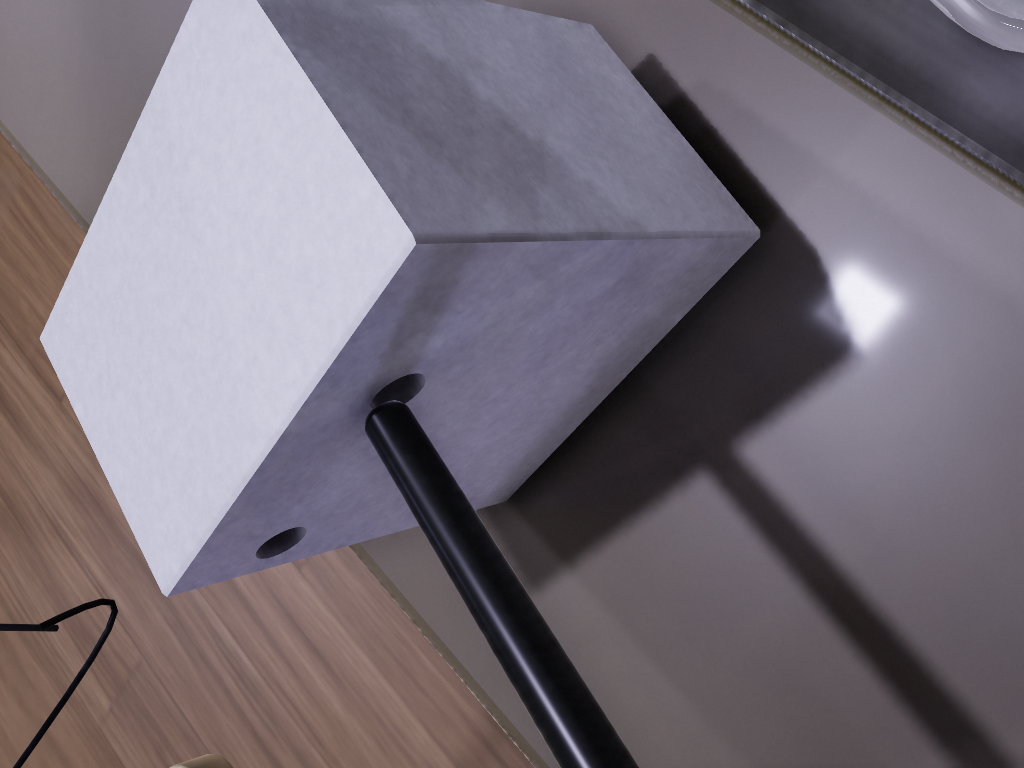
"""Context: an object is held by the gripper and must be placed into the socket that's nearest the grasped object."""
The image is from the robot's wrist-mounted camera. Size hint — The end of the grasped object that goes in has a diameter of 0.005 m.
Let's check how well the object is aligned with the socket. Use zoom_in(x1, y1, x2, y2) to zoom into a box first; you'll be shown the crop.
zoom_in(210, 320, 590, 700)
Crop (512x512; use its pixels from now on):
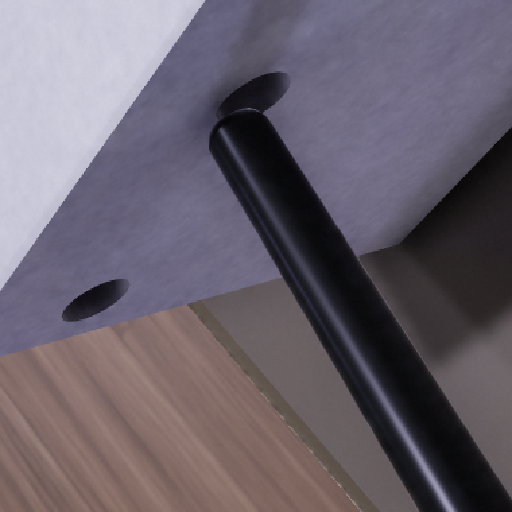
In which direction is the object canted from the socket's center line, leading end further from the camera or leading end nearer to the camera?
further
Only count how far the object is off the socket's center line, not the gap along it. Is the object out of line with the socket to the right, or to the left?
left
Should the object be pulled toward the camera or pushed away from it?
pushed
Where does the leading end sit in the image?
(232,125)
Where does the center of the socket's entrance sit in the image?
(253,98)
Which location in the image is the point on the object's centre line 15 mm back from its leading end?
(339,299)
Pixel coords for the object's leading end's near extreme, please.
(223,110)
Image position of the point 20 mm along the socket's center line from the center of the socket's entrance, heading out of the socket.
(404,342)
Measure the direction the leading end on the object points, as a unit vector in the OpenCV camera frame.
[-0.51, -0.72, 0.47]
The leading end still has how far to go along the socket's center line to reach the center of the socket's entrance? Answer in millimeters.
1 mm
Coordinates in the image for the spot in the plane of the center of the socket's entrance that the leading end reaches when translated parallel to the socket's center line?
(224,111)
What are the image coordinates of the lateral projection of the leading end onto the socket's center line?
(261,112)
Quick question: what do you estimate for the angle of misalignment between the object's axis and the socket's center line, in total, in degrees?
8°
